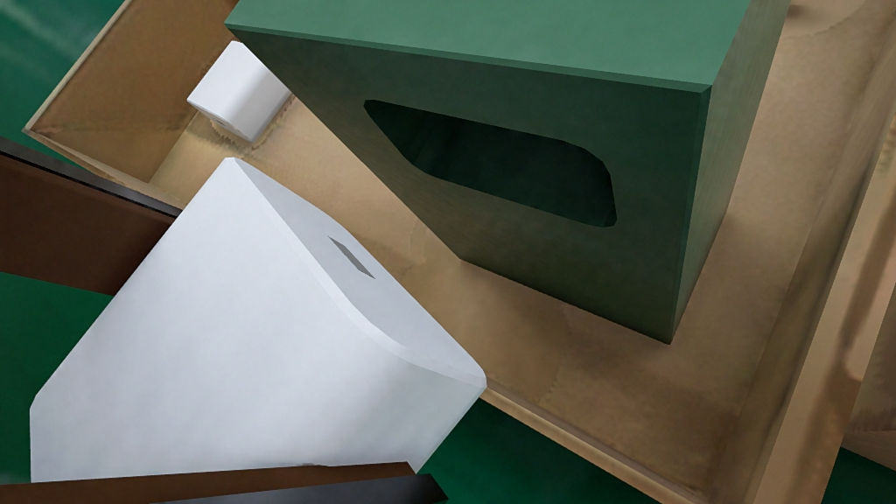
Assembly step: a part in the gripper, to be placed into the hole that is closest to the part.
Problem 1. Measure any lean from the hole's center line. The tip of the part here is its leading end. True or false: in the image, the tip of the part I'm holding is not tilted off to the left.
True
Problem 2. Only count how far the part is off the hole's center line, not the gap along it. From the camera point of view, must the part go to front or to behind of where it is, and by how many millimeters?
To behind, 16.4 mm
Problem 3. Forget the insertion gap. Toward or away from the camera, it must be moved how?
Away from the camera
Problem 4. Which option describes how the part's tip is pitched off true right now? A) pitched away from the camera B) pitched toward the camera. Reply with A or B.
B
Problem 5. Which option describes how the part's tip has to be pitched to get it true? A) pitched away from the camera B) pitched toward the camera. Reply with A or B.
A
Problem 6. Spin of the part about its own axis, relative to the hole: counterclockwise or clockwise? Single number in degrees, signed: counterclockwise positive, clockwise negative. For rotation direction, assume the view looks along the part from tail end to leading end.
7
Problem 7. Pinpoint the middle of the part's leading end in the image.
(351, 256)
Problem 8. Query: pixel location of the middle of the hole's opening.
(484, 163)
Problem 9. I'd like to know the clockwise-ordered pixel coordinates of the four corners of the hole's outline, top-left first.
(350, 94), (606, 149), (619, 234), (416, 171)
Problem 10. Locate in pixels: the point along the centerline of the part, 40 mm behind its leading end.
(183, 464)
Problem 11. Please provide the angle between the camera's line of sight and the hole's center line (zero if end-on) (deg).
68°
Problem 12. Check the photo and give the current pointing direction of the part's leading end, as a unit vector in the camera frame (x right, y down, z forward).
[0.63, -0.78, -0.01]
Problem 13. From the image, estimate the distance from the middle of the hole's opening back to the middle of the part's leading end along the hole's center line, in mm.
29.5 mm
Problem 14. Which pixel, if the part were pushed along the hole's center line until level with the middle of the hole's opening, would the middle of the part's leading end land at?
(444, 95)
